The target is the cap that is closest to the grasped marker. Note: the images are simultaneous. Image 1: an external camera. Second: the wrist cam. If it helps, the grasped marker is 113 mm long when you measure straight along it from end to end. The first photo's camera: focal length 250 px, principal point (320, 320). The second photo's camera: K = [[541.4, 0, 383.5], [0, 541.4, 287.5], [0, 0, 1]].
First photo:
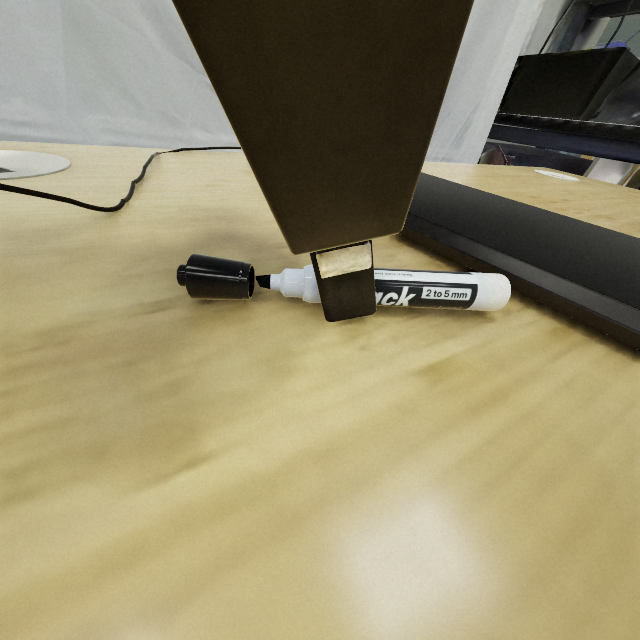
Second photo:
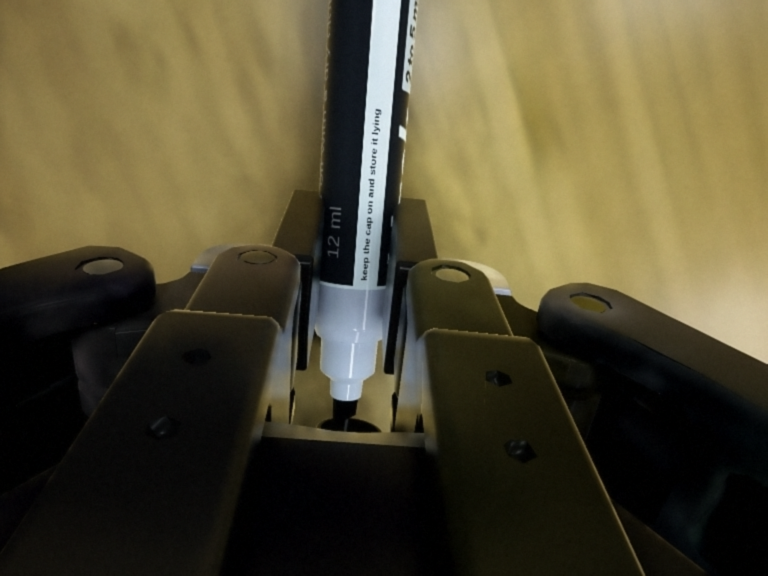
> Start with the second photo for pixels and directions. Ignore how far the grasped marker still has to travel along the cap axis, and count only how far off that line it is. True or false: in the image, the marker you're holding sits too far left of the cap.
True

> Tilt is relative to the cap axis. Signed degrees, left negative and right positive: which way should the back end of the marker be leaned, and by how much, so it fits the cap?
+3°
